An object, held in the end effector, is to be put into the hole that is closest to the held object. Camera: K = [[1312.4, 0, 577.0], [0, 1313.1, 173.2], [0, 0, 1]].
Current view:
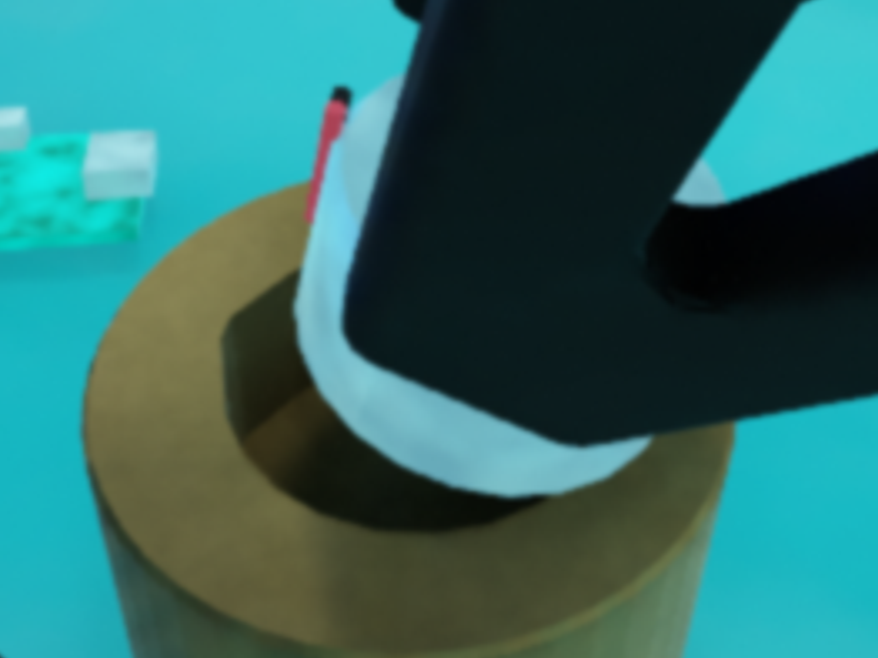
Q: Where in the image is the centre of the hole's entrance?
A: x=419, y=365

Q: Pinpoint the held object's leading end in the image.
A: x=492, y=324

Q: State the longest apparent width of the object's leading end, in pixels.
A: 393 px

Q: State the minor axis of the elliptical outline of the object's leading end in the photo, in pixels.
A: 298 px

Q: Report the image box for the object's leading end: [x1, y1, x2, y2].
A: [294, 183, 675, 496]

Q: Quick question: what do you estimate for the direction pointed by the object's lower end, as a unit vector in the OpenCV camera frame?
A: [-0.29, 0.69, 0.66]

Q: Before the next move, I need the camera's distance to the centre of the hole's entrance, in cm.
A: 8.4 cm

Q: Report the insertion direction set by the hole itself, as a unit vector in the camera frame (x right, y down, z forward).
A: [-0.08, 0.77, 0.63]

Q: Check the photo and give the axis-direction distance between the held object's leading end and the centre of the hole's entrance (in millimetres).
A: 3.4 mm

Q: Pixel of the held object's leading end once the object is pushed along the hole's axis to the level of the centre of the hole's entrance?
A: x=490, y=362

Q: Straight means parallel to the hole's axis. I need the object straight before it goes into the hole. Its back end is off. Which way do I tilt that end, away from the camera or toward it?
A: Away from the camera.

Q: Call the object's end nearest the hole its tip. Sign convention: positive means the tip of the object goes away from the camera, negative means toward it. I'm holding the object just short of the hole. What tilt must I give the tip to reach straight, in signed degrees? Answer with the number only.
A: -5

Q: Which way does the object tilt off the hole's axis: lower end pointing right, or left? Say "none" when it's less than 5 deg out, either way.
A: Left

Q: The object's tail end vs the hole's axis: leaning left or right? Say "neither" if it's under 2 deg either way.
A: Right
